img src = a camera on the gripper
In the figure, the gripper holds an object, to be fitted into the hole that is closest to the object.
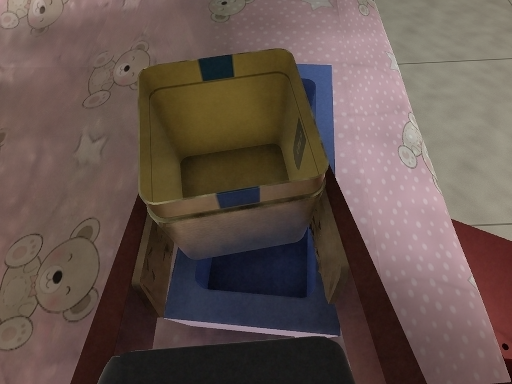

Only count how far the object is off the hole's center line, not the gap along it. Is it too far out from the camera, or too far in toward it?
Too far out from the camera, 13.1 mm.
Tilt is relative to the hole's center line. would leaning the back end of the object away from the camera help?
yes
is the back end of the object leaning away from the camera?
no
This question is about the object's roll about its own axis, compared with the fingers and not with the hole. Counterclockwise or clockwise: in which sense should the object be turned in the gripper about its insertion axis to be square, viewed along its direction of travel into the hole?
Clockwise
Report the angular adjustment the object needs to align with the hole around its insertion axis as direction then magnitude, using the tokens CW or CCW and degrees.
CW 15.4
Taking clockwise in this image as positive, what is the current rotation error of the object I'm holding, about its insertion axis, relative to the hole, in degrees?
-15.4°
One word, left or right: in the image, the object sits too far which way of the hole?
left
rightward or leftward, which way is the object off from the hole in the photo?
leftward
